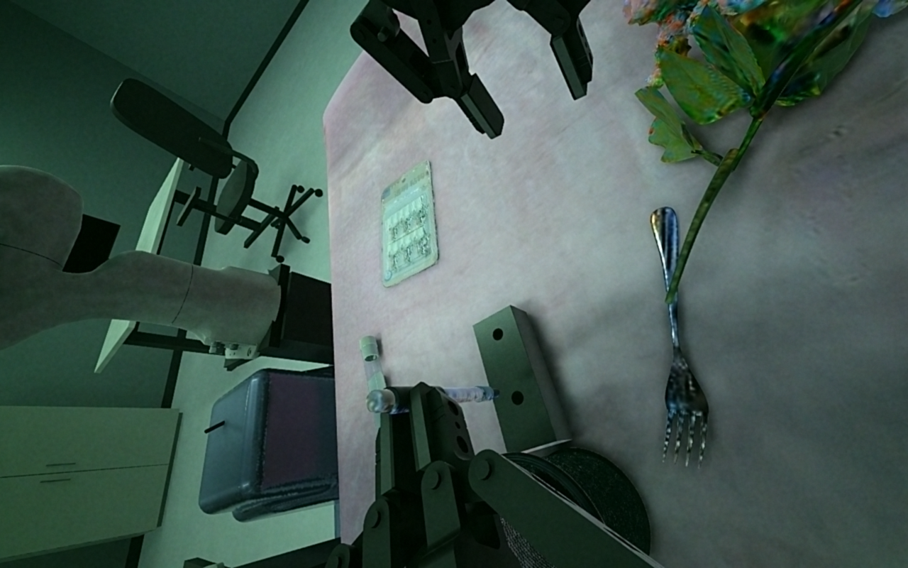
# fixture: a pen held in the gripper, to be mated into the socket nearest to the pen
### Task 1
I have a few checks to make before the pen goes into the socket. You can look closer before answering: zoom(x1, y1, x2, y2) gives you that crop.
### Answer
zoom(440, 350, 540, 450)
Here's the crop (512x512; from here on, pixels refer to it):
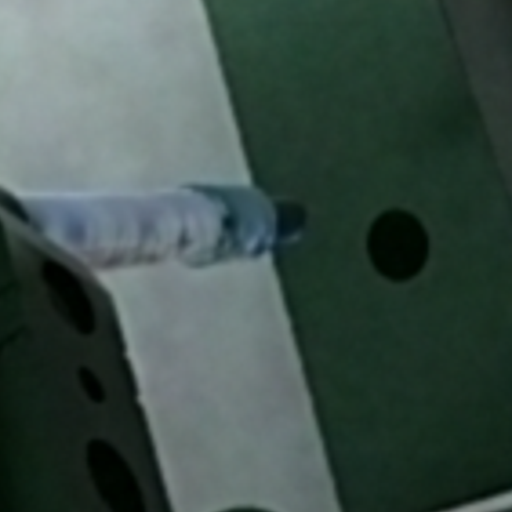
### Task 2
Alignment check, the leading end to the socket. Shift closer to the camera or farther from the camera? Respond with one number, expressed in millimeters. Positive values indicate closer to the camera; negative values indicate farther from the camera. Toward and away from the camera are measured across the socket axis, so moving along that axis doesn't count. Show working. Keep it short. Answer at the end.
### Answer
Leading end at (289, 218), socket at (397, 245)
Gap along the axis ≈ 29.8 mm
Pushed straight in, it lands at (394, 228)
Its miss has a component of 3.4 px farther from the camera
Scale that way ≈ 5.72 px/mm
Offset = 3.4 / 5.72 = 0.6 mm
Answer: 0.6
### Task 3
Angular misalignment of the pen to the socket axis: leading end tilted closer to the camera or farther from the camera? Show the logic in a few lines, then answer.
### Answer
If it were straight, the pen would be seen about 33° from end-on
It's seen about 19° from end-on
Its tail end leans 33 - 19 = 14° closer to the camera, so its leading end points farther from the camera
Answer: farther
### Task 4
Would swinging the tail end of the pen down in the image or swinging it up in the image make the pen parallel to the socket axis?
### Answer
up
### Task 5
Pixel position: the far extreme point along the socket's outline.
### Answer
(366, 242)
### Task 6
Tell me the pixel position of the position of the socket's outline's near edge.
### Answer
(428, 247)
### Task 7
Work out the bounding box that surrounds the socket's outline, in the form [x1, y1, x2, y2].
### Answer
[366, 208, 428, 282]
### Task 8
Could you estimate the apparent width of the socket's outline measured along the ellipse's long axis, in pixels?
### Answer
74 px
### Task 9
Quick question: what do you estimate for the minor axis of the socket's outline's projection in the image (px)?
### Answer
62 px
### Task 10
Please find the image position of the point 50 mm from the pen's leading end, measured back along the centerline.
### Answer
(151, 228)
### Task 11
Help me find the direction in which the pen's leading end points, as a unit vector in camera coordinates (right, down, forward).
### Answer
[0.44, 0.25, 0.86]
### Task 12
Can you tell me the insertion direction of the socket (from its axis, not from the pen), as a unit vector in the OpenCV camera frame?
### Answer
[0.63, 0.28, 0.72]
